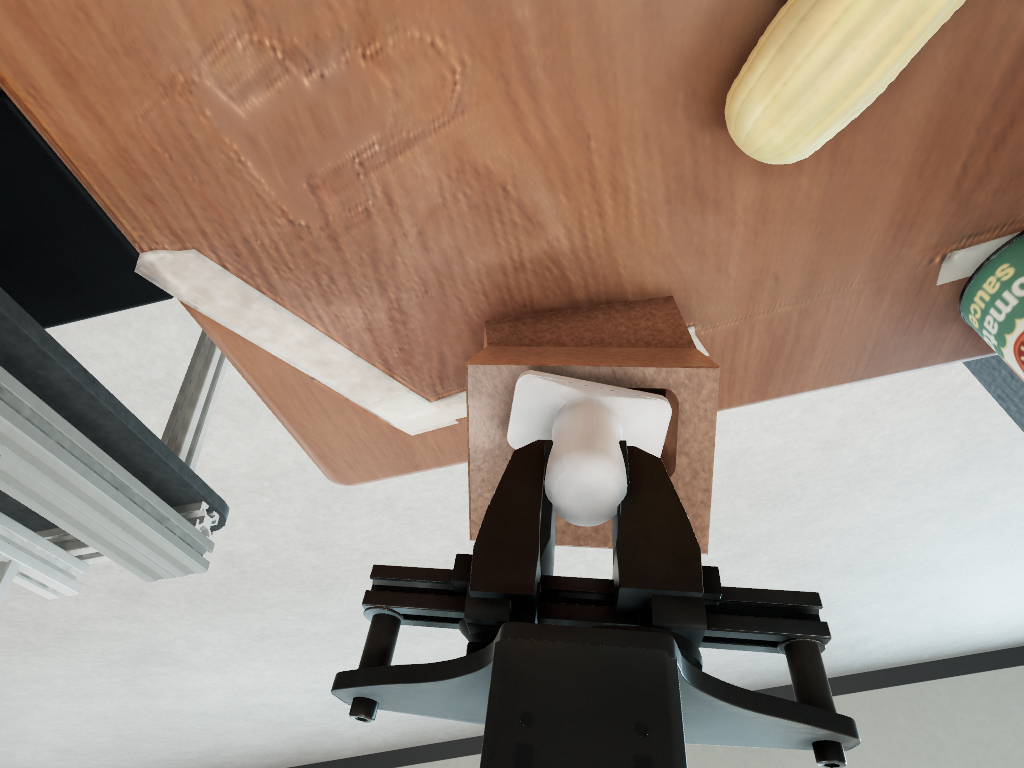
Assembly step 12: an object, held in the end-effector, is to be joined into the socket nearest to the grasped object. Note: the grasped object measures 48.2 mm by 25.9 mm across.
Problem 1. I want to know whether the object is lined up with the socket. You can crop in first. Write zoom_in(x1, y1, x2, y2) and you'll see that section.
zoom_in(400, 260, 750, 610)
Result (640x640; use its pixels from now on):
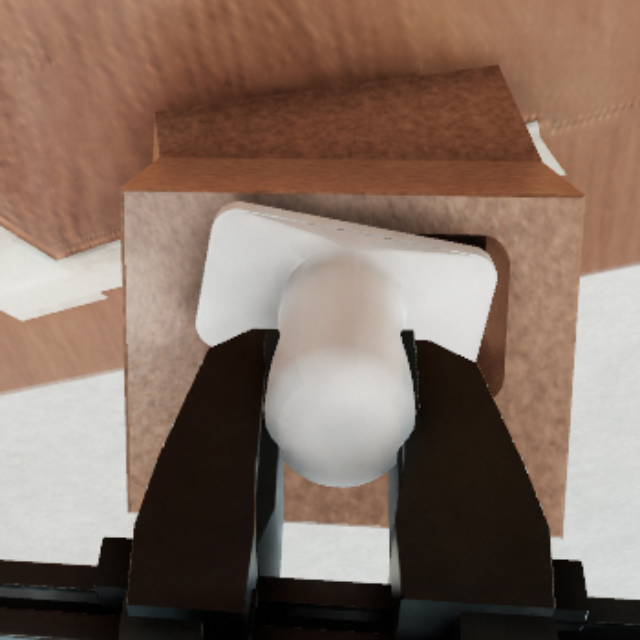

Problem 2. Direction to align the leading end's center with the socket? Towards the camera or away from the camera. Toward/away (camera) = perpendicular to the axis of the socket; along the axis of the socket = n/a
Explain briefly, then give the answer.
Leading end at (342, 292), socket at (352, 317)
Gap along the axis ≈ 2.3 mm
Pushed straight in, it lands at (342, 288)
Its miss has a component of 28.2 px towards the camera
Scale that way ≈ 5.48 px/mm
Offset = 28.2 / 5.48 = 5.1 mm
Answer: away

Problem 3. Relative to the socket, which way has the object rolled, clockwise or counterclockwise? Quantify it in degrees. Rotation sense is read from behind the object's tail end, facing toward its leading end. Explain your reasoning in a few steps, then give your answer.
Across its leading end, its midline runs from (206, 265) to (481, 319)
Matched to the socket, that would run from (205, 288) to (484, 296)
So it's rolled about 10° clockwise
Answer: clockwise, 10°

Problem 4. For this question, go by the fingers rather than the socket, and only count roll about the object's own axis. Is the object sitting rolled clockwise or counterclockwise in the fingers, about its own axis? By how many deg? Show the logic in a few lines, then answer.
Across its leading end, its midline runs from (206, 265) to (481, 319)
Square in the fingers, that would run from (205, 287) to (484, 297)
So it's rolled about 10° clockwise
Answer: clockwise, 10°

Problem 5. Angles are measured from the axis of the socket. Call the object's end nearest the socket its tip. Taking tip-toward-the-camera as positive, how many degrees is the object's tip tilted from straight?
5 degrees

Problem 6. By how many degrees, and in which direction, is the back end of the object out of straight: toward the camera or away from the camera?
5°, away from the camera
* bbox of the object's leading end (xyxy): [195, 195, 499, 387]
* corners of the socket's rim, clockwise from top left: (203, 229), (511, 235), (502, 405), (205, 393)
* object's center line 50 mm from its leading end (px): (338, 425)
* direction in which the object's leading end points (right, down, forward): [0.13, -0.28, 0.95]
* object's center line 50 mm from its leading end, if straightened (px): (339, 393)
